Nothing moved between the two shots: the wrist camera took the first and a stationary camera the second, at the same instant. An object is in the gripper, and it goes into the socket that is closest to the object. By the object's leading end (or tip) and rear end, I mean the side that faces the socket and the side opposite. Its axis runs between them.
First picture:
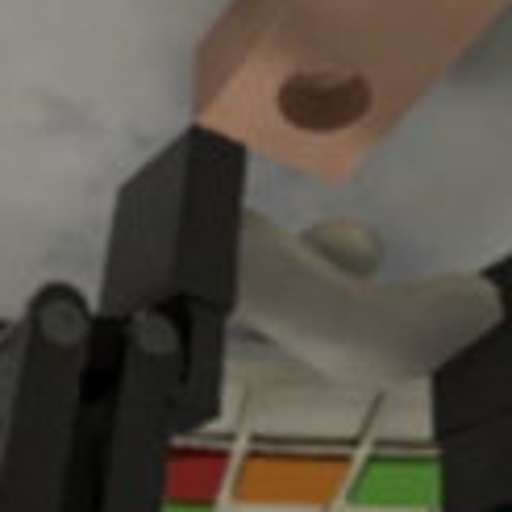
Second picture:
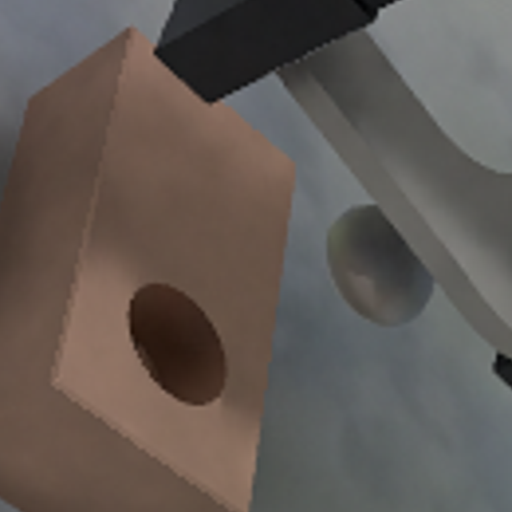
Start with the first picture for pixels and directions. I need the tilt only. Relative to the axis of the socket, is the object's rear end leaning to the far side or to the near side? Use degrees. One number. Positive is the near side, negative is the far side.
-0.4

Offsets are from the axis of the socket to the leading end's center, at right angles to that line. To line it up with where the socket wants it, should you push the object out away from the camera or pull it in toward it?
Pull in
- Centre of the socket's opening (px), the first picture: (323, 98)
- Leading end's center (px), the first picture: (335, 234)
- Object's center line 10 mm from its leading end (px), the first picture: (342, 293)
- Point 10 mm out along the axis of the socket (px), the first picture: (328, 147)
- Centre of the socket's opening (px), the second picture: (178, 343)
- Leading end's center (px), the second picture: (351, 281)
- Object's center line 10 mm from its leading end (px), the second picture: (428, 237)
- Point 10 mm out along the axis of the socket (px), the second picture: (247, 302)
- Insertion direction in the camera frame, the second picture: [-0.77, 0.42, 0.49]
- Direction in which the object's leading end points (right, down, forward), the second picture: [-0.77, 0.41, 0.48]
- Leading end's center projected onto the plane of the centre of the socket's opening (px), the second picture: (188, 377)
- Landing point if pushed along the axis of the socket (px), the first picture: (323, 116)

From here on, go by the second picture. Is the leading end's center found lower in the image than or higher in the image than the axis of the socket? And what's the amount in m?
0.0035 m lower
